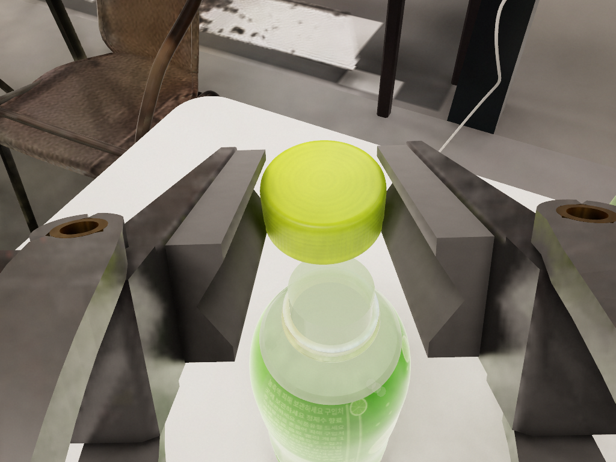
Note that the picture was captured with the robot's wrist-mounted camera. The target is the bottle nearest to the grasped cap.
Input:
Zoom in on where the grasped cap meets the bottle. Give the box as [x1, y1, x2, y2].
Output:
[220, 120, 450, 350]
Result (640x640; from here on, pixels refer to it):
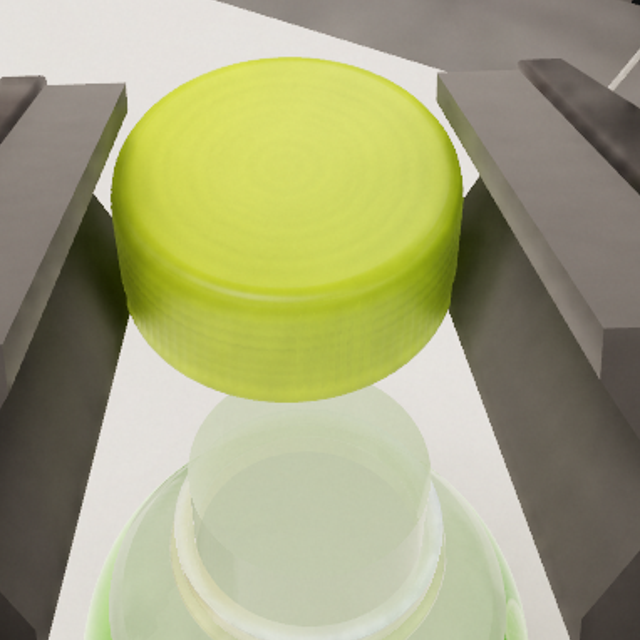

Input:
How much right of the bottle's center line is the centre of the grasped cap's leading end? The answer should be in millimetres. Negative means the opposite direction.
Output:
-2.2

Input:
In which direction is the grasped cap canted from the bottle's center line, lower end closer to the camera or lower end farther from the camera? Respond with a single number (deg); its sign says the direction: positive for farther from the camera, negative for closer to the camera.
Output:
1

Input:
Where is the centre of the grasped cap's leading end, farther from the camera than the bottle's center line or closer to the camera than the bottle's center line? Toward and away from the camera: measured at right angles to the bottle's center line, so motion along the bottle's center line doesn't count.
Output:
Farther
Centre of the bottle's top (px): (309, 467)
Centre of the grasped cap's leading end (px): (287, 264)
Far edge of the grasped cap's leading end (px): (289, 146)
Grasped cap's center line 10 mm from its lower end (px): (285, 190)
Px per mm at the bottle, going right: 9.5
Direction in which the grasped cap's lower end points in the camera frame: [0.04, 0.61, 0.79]
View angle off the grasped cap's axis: 40 degrees
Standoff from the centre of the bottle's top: 26.7 mm
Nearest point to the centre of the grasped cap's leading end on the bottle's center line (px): (312, 310)
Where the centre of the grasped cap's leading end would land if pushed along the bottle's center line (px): (288, 424)
